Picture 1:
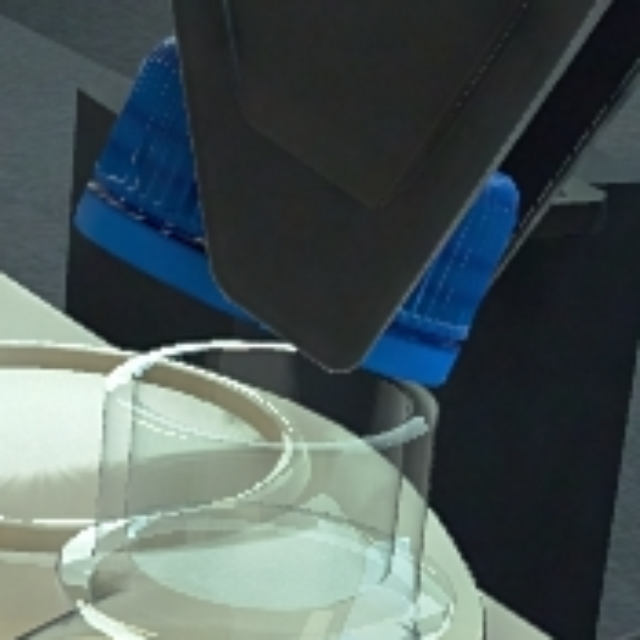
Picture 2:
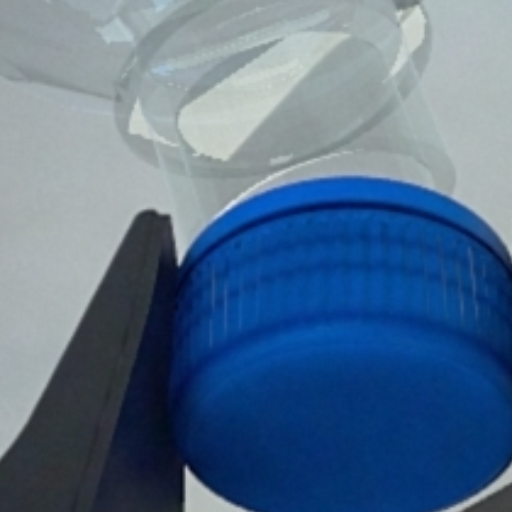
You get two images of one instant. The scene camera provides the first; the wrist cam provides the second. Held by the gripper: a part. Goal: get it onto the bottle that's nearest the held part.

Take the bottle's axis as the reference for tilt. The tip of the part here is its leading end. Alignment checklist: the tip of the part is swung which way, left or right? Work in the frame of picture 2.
right

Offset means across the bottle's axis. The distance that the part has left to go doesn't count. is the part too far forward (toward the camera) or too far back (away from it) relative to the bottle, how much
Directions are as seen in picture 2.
too far back, 1.8 mm

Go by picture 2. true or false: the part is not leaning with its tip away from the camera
false
